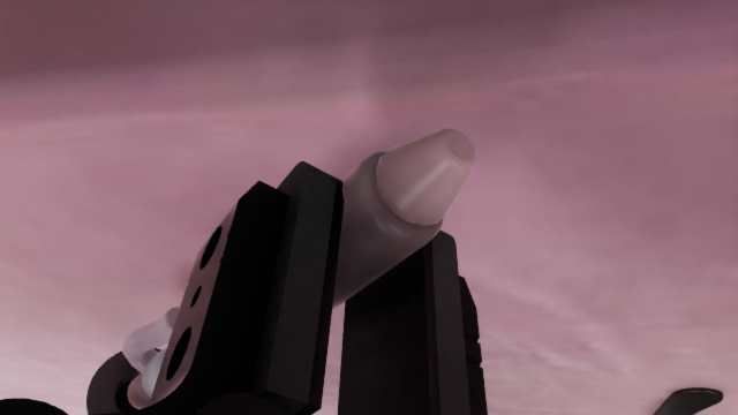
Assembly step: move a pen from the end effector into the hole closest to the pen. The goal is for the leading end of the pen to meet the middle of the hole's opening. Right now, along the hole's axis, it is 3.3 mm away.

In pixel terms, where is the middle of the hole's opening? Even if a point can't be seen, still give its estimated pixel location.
(140, 394)

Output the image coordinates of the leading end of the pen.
(144, 393)

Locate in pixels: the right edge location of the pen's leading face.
(161, 395)

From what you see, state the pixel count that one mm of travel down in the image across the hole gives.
3.4

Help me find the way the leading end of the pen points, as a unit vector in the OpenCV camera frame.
[-0.55, 0.43, 0.72]

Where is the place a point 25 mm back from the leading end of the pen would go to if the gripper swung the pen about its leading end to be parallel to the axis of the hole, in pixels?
(149, 372)

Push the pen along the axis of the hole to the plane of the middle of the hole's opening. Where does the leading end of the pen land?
(143, 395)

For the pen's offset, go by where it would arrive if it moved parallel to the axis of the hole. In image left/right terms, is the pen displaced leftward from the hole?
No

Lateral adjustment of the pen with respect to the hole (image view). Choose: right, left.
Left

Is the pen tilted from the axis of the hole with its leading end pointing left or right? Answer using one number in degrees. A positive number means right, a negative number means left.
-12
